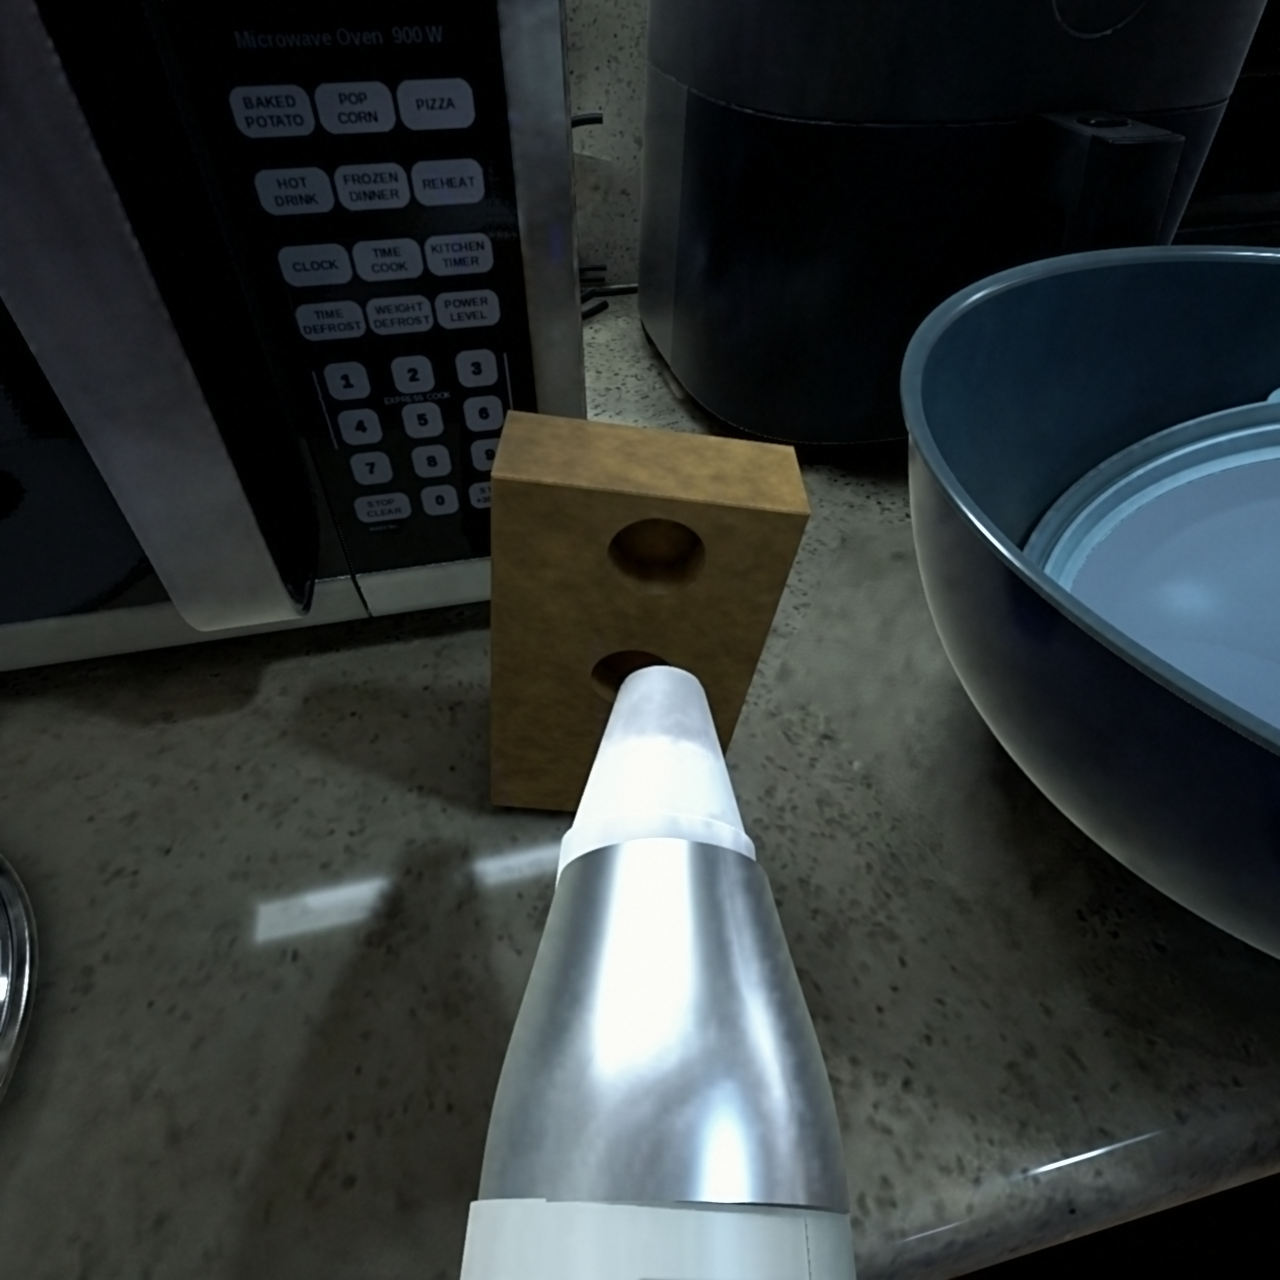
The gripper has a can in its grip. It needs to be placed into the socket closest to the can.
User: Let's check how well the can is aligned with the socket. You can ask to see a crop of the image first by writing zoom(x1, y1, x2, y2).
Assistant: zoom(250, 400, 910, 1060)
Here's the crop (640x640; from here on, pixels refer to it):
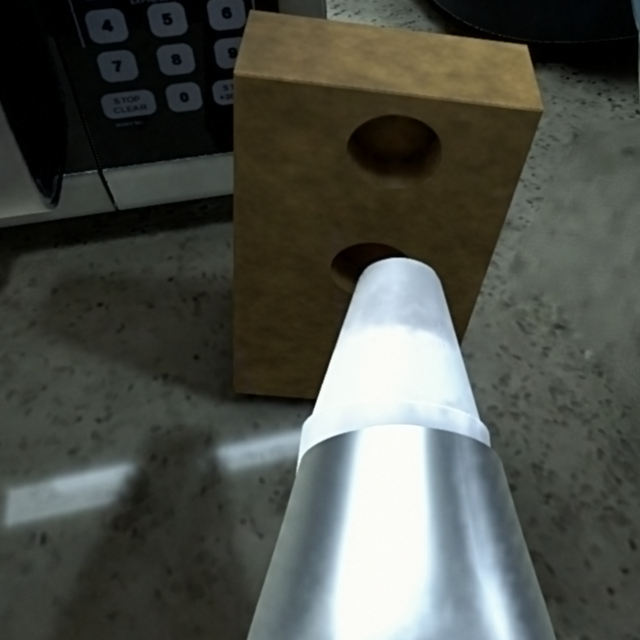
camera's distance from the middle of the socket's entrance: 18.2 cm
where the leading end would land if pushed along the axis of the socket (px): (398,188)

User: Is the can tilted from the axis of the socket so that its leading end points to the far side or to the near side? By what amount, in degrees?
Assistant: near side, 6.8 degrees
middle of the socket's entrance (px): (394,153)
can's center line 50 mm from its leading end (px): (396,496)
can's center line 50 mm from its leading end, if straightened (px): (403,483)
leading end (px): (399,274)
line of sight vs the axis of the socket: 38.3 degrees

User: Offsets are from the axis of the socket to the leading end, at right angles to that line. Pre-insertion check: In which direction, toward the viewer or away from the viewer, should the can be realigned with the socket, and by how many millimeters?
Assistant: Toward the viewer, 11.3 mm

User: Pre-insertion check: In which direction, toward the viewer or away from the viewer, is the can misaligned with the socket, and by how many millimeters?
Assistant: Away from the viewer, 11.3 mm

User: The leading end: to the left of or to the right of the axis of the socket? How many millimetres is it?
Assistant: right, 0.8 mm

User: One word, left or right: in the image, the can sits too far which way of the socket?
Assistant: right
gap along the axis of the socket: 29.6 mm
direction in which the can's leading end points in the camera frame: [0.03, -0.78, 0.63]
